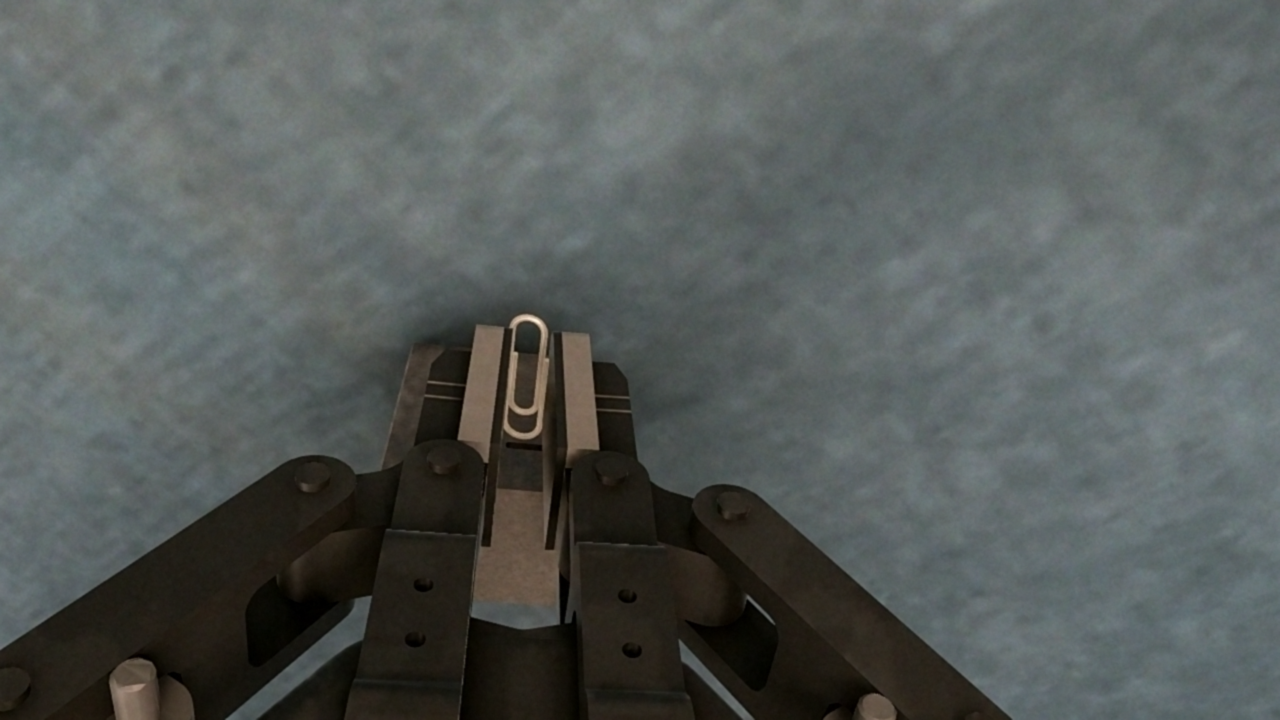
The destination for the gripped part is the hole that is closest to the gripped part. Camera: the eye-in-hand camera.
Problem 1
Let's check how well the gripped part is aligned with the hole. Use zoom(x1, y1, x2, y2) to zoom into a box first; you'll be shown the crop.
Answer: zoom(400, 280, 630, 510)
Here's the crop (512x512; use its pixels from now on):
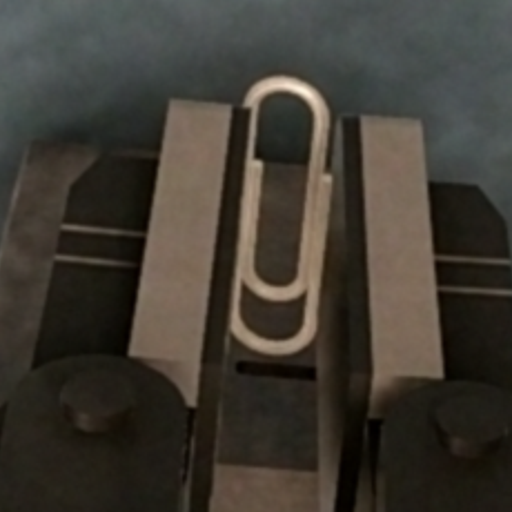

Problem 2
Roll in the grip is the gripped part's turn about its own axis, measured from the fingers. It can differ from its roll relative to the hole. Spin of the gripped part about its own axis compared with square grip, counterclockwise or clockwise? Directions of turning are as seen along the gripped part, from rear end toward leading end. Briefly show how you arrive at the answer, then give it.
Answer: Across its leading end, its midline runs from [232, 344] to [302, 359]
Square in the fingers, that would run from [231, 349] to [303, 354]
So it's rolled about 12° clockwise
So: Clockwise

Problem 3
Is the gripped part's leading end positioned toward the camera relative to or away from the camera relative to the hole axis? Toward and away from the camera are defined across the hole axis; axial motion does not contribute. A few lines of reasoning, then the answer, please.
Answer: Leading end at [267, 351], hole at [285, 371]
Gap along the axis ≈ 5.4 mm
Pushed straight in, it lands at [262, 399]
Its miss has a component of 30.1 px toward the camera
Scale that way ≈ 6.88 px/mm
Offset = 30.1 / 6.88 = 4.4 mm
So: Toward

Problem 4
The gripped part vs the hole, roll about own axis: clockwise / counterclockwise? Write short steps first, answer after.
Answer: Across its leading end, its midline runs from [232, 344] to [302, 359]
Matched to the hole, that would run from [231, 348] to [303, 355]
So it's rolled about 10° clockwise
So: Clockwise

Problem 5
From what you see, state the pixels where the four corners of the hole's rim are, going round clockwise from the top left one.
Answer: [235, 359], [335, 368], [334, 382], [234, 373]

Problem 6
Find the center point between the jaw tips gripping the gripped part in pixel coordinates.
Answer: [283, 249]

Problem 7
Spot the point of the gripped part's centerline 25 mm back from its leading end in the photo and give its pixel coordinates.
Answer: [292, 115]

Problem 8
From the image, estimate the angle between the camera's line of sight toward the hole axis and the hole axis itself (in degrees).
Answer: 52°

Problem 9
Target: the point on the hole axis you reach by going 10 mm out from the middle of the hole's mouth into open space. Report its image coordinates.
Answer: [294, 282]

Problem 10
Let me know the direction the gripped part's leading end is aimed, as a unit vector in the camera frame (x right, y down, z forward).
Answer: [-0.14, 0.82, 0.55]

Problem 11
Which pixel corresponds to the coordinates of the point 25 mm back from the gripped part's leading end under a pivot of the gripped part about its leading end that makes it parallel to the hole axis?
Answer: [290, 113]
